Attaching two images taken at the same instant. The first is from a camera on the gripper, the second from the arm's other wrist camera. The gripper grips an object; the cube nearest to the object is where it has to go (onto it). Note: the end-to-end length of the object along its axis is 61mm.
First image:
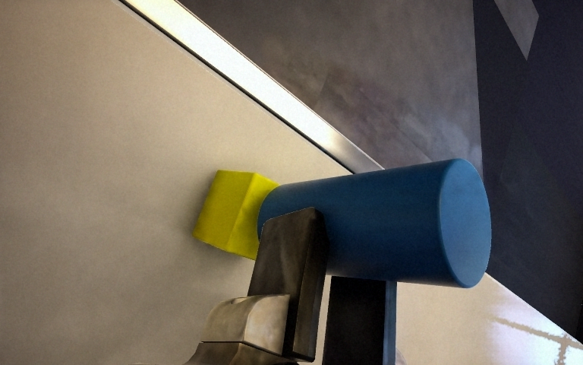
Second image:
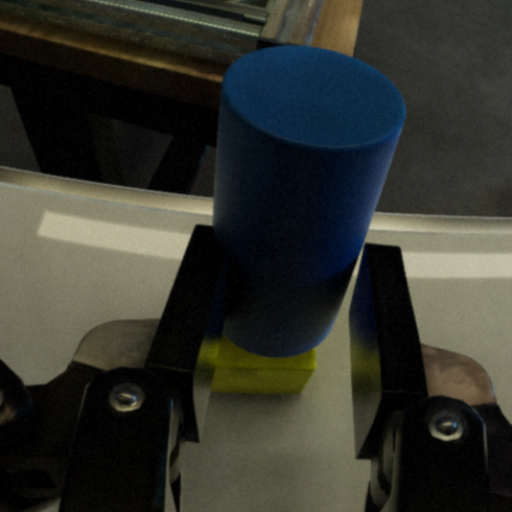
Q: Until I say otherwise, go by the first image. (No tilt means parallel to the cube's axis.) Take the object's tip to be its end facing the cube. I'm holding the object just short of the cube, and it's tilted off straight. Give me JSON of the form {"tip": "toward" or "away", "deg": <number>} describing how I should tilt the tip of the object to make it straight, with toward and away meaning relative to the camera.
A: {"tip": "away", "deg": 3}
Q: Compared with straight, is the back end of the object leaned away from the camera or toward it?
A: Away from the camera
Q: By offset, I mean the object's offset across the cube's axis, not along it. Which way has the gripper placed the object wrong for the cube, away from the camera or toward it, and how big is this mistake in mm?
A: Away from the camera, 3.5 mm.
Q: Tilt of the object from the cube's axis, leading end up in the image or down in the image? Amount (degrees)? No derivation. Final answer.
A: 10° down
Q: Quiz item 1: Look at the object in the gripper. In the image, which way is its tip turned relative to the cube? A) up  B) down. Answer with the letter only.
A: B
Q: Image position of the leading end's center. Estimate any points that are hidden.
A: (290, 226)
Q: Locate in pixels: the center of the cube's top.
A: (272, 223)
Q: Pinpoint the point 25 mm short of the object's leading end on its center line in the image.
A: (347, 226)
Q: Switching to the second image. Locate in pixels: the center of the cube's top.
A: (257, 315)
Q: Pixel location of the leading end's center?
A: (273, 303)
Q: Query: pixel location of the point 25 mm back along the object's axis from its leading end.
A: (288, 237)
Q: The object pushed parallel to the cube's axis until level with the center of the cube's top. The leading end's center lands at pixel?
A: (271, 312)
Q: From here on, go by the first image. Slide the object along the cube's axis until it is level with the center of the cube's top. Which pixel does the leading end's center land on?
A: (280, 224)
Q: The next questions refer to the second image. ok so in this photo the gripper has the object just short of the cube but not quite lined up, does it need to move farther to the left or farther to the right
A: farther to the left
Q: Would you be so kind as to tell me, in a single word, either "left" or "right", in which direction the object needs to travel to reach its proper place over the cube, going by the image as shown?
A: left
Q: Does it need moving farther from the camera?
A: No.
